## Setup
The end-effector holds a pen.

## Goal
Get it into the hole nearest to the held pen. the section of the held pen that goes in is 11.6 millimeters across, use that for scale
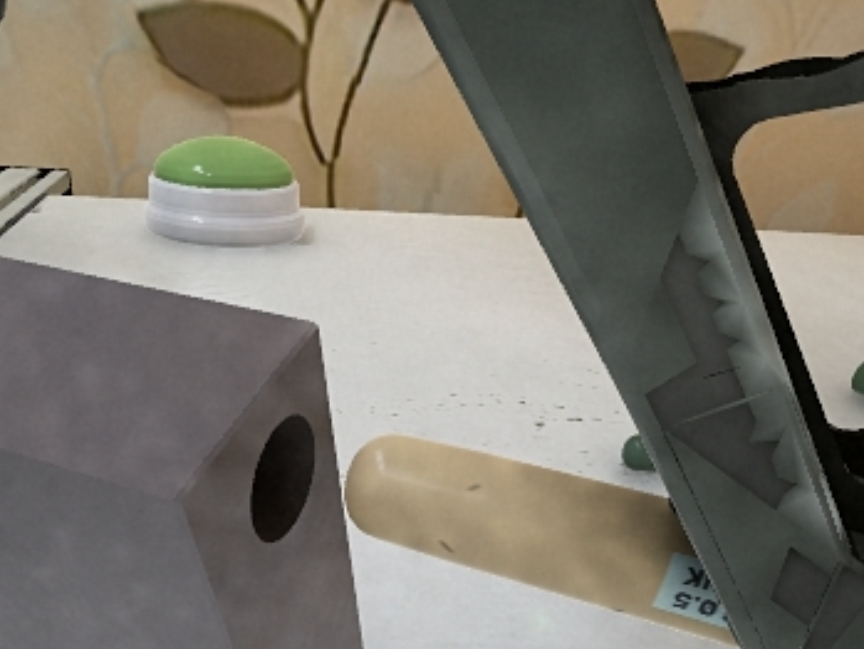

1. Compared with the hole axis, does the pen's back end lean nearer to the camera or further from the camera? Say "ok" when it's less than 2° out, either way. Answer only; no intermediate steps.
Further

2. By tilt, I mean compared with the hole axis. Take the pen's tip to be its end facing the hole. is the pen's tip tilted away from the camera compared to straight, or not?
no

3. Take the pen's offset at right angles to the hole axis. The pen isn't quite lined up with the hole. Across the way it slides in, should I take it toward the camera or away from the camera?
toward

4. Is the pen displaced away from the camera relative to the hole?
Yes
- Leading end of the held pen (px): (349, 476)
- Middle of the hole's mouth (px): (284, 480)
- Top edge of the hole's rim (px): (301, 415)
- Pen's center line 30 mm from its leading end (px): (652, 558)
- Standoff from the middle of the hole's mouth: 4.3 mm
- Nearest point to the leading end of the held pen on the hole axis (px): (324, 491)
